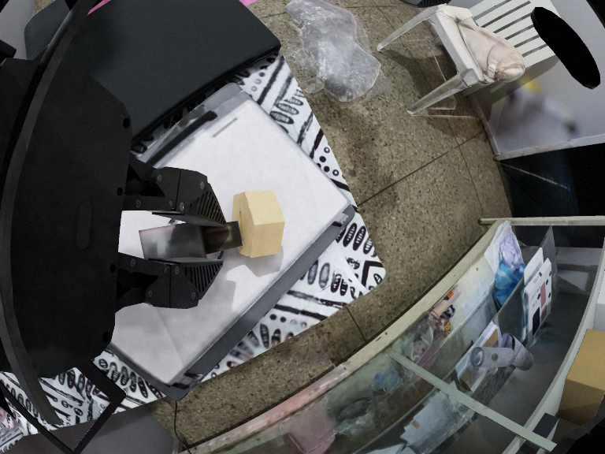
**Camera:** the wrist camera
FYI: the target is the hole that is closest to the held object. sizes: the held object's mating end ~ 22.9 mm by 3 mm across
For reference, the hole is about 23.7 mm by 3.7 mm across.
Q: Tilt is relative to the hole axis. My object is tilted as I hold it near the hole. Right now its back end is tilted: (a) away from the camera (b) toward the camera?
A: b

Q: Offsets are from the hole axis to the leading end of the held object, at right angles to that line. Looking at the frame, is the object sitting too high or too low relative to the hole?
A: Too low

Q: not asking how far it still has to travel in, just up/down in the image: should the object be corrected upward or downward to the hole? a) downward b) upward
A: b

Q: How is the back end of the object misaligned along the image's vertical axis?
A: Tilted down
